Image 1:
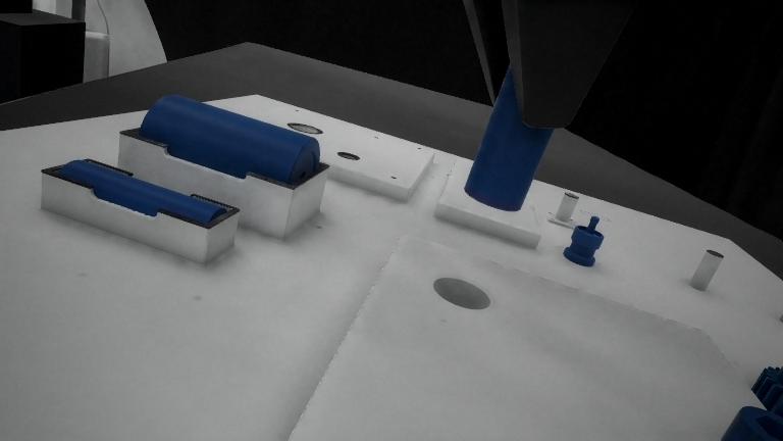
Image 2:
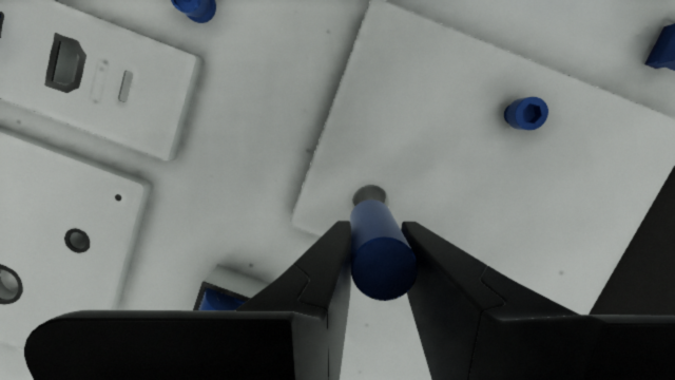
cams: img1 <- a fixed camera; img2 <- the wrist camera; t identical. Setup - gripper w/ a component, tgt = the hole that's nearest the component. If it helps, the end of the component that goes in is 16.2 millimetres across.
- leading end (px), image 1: (491, 199)
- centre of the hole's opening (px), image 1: (461, 292)
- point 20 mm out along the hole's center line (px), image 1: (484, 229)
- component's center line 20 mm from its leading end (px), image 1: (519, 128)
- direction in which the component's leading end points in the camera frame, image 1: [-0.30, 0.90, 0.33]
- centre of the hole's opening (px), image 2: (370, 202)
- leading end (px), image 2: (370, 220)
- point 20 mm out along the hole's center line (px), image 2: (373, 214)
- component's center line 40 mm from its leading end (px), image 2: (380, 255)
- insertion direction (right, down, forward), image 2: [0.03, -0.19, 0.98]
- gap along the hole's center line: 28.2 mm
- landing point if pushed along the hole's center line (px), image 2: (366, 203)
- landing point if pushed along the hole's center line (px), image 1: (459, 289)

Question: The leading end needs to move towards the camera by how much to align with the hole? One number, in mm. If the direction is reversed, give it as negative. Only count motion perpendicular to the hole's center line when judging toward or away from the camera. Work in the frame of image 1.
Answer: 1.4

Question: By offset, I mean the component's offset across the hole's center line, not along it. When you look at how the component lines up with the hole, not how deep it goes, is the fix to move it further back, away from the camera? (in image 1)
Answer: No

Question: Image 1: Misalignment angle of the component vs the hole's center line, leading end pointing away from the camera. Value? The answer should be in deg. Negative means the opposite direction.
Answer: -1

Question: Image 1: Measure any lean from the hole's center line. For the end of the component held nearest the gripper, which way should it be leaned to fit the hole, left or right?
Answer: left
